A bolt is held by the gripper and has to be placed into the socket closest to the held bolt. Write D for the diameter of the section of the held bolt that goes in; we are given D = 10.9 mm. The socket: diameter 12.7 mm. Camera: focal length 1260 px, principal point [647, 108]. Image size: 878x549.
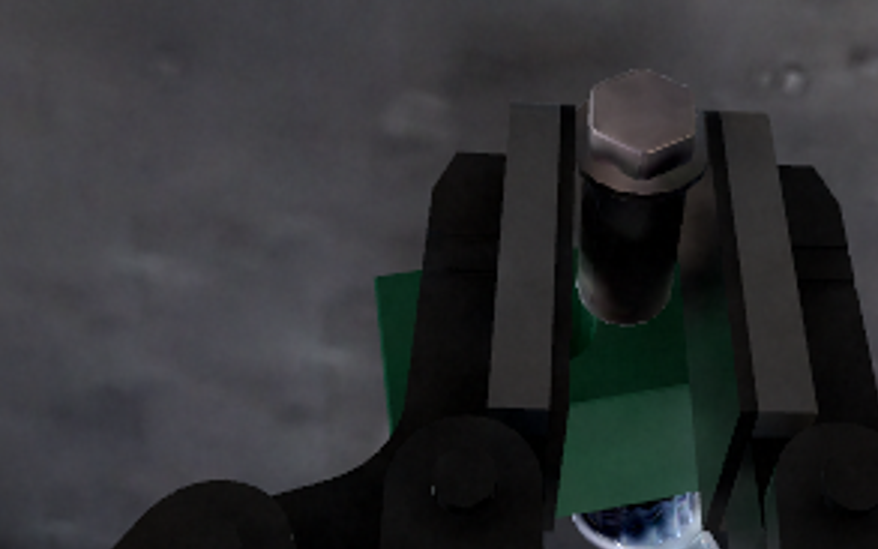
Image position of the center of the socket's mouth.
[546, 320]

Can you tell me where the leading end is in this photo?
[624, 286]

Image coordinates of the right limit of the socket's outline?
[597, 323]

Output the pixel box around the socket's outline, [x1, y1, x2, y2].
[494, 277, 597, 366]

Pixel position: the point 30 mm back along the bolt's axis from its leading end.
[644, 109]

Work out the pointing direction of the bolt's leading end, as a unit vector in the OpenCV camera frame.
[-0.08, 0.68, 0.73]

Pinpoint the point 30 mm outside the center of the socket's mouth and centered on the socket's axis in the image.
[550, 176]

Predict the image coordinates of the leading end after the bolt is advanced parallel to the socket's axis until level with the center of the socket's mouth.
[617, 347]

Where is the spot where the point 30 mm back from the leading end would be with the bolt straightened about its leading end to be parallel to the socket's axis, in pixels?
[643, 121]

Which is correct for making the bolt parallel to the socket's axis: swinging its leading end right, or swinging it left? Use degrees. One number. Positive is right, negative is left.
0

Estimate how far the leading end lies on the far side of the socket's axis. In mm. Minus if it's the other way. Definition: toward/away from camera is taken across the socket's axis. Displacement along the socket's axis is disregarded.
-3.1

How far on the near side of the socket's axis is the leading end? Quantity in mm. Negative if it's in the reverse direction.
+3.1

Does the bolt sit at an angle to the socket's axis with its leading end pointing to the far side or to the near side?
Near side

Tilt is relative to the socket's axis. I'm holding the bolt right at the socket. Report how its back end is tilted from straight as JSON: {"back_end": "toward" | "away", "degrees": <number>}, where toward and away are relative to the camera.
{"back_end": "away", "degrees": 3}

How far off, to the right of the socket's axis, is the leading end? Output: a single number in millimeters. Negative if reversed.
+9.1

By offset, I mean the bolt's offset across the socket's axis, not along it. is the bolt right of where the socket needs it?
yes
